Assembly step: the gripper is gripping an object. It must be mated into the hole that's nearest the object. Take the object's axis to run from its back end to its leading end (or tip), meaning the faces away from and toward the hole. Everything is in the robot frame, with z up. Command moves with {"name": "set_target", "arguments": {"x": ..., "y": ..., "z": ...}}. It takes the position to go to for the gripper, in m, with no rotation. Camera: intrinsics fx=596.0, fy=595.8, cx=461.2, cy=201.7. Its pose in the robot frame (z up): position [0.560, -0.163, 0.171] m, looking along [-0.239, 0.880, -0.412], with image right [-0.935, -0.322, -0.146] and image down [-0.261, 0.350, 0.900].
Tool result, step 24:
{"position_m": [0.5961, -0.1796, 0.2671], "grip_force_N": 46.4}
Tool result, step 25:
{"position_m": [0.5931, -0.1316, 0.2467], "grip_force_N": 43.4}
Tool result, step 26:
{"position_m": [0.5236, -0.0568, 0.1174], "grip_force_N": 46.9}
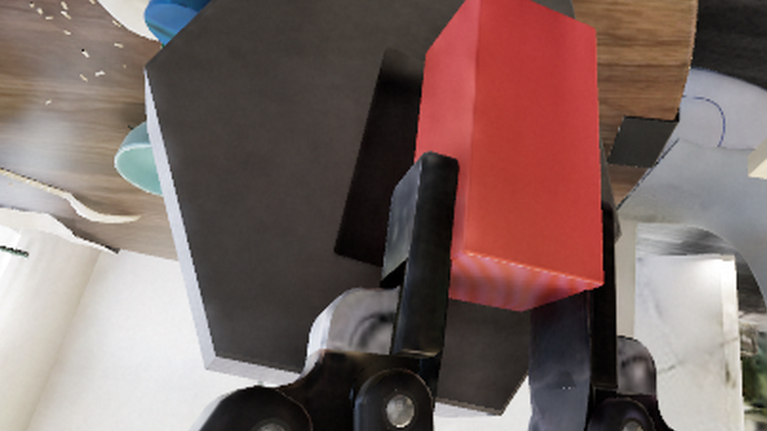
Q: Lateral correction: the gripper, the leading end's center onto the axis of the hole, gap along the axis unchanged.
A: {"name": "set_target", "arguments": {"x": 0.5313, "y": -0.0577, "z": 0.1075}}
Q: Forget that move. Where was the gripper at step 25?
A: [0.5931, -0.1316, 0.2467]
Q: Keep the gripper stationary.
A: {"name": "set_target", "arguments": {"x": 0.5236, "y": -0.0568, "z": 0.1174}}
